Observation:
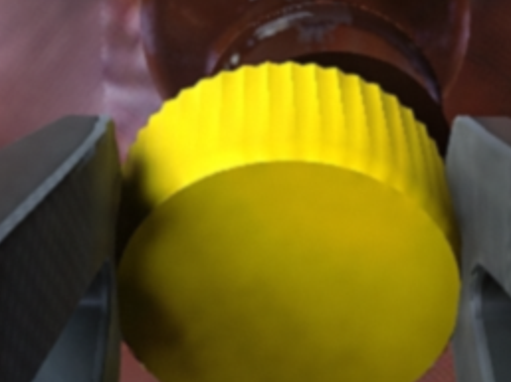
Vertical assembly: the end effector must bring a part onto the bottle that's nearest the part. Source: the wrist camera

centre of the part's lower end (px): (280, 205)
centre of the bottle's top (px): (329, 168)
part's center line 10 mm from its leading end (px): (283, 272)
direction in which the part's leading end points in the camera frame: [0.07, -0.52, 0.85]
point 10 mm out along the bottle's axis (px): (337, 212)
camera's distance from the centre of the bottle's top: 11.2 cm
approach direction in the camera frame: [0.07, -0.36, 0.93]
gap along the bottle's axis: 8.5 mm
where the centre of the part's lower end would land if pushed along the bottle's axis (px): (277, 168)

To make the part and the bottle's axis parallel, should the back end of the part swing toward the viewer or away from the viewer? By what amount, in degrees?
toward, 10°

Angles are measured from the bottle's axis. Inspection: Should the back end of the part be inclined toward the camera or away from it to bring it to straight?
The back end should be inclined 10° toward the camera.
